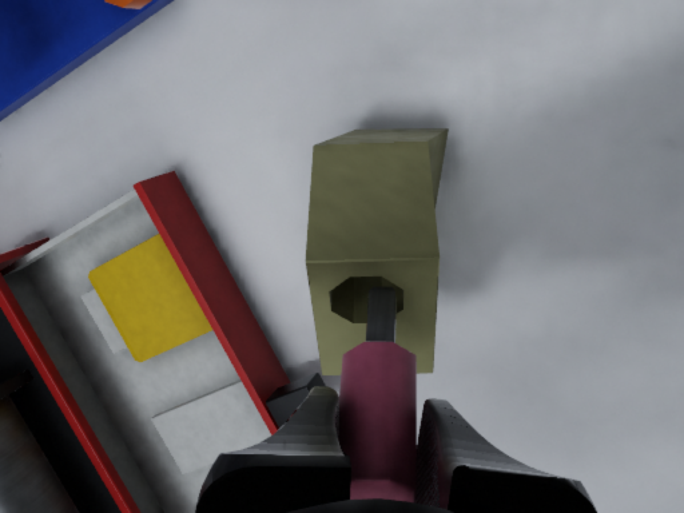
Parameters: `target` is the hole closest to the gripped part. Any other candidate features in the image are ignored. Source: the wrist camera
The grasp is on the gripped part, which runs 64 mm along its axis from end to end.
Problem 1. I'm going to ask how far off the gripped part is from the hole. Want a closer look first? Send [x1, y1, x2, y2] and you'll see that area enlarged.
[220, 190, 540, 510]
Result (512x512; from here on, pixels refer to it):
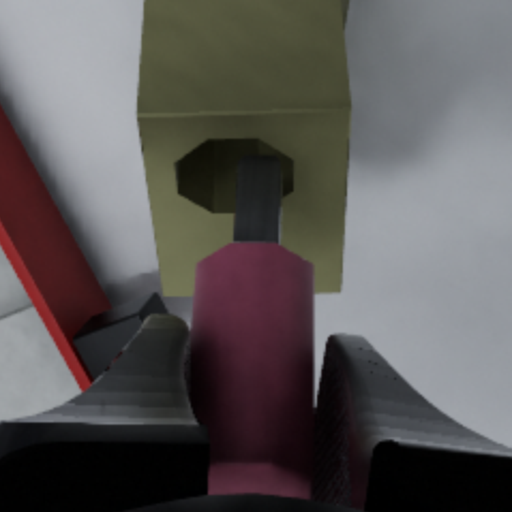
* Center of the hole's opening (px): (234, 177)
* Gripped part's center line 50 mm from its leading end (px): (250, 409)
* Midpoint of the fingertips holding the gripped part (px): (252, 392)
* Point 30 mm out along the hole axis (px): (235, 311)
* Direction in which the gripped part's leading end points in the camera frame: [0.07, -0.75, 0.66]
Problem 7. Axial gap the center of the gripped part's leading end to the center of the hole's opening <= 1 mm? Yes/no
Yes
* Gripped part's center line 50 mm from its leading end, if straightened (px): (267, 406)
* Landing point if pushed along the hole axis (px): (260, 163)
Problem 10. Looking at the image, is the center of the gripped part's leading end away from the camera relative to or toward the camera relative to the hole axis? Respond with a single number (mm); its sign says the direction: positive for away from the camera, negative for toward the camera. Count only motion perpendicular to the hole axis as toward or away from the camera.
-4.1
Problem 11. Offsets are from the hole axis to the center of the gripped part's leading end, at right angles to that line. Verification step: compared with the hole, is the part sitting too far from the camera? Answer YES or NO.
NO
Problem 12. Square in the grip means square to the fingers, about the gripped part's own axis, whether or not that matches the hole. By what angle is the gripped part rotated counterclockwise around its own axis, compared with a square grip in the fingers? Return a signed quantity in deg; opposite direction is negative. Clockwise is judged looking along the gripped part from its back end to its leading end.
7
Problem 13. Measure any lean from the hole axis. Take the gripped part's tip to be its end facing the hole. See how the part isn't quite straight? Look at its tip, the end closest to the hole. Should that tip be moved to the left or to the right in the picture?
Left
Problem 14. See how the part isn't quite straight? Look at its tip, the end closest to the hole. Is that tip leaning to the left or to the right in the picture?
Right
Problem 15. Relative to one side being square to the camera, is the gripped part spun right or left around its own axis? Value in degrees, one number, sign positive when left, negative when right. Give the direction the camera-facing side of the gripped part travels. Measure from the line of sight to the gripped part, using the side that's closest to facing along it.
4
